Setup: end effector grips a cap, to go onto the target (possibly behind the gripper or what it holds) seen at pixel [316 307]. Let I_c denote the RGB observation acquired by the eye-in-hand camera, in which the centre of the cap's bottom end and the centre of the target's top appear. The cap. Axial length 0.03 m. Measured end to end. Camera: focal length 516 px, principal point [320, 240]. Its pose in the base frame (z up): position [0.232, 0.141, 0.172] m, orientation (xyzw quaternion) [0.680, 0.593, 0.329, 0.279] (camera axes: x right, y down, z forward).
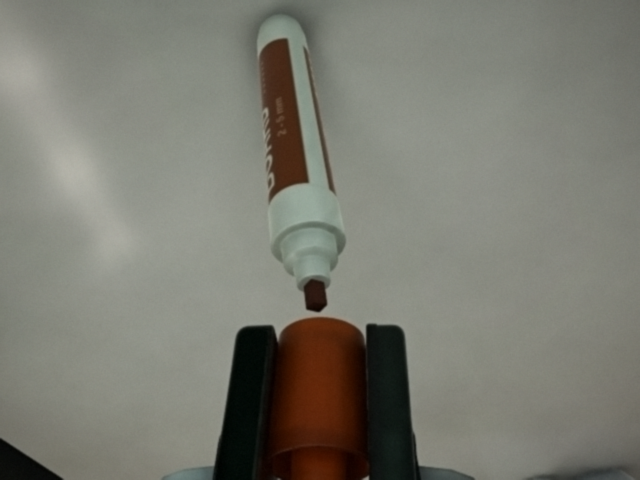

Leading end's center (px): [321, 341]
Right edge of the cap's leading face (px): [365, 340]
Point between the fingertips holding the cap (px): [322, 347]
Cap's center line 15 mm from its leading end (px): [320, 409]
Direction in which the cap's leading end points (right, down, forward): [0.02, -0.73, 0.68]
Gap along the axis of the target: 7.0 mm
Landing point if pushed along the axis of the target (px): [317, 312]
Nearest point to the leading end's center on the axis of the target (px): [320, 336]
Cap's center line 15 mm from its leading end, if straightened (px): [331, 410]

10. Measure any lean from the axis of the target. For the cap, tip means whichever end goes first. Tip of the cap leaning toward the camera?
No

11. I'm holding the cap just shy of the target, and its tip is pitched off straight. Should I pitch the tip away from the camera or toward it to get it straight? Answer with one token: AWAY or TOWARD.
TOWARD

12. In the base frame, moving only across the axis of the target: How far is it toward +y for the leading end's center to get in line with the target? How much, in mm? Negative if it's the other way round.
-0.1

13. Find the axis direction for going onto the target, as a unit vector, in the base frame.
[0.00, 0.00, -1.00]

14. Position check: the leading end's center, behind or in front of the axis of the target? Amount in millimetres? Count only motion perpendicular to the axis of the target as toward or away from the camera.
2.0 mm behind

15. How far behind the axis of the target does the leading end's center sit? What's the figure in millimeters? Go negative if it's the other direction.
2.0

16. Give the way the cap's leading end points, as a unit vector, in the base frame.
[0.08, 0.13, -0.99]

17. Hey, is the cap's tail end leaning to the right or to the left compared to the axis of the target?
Left

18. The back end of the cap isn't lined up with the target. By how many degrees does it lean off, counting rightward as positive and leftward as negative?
-8°

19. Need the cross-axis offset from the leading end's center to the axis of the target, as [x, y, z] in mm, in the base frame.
[-2.0, -0.1, 0.0]
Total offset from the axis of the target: 2.0 mm
